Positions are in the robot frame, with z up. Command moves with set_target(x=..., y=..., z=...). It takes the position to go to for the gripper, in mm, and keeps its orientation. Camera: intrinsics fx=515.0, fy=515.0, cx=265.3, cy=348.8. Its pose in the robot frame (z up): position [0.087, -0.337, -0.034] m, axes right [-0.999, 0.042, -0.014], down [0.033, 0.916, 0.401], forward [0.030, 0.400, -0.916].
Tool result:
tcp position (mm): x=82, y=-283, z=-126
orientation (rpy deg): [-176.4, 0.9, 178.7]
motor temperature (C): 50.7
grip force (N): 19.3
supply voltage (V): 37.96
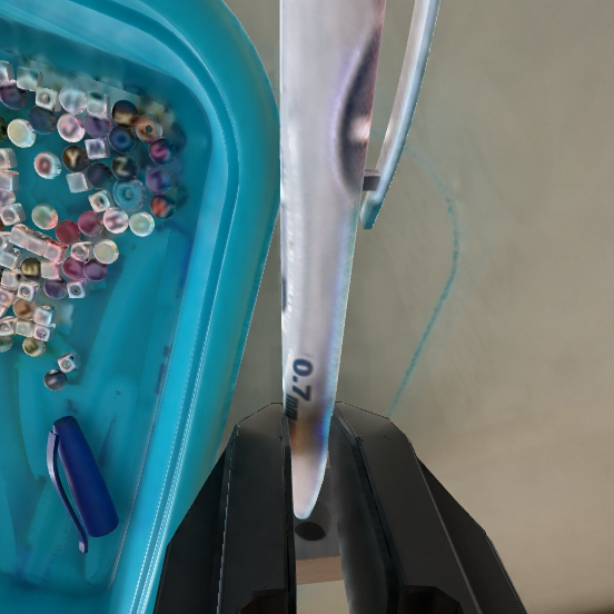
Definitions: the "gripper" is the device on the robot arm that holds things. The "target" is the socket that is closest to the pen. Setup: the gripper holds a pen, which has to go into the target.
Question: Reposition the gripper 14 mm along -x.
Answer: set_target(x=68, y=-283, z=-126)
